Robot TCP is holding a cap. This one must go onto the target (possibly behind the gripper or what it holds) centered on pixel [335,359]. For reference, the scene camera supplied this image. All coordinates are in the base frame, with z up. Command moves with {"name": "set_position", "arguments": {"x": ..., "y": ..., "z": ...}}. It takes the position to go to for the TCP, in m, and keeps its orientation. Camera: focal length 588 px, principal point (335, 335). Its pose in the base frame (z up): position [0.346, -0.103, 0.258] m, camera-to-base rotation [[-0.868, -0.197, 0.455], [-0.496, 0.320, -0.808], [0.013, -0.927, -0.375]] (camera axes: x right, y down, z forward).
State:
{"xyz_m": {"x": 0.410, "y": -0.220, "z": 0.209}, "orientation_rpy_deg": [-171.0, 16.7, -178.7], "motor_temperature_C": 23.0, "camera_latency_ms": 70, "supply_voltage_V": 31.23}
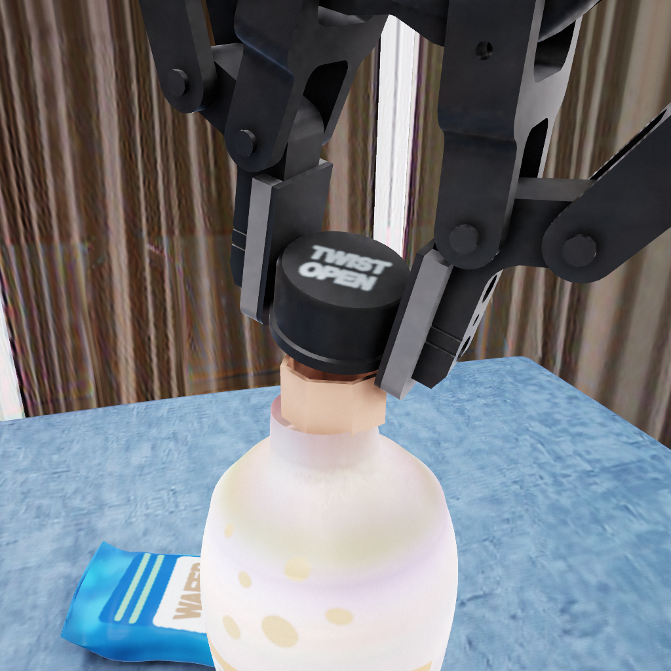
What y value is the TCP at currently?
-0.220 m
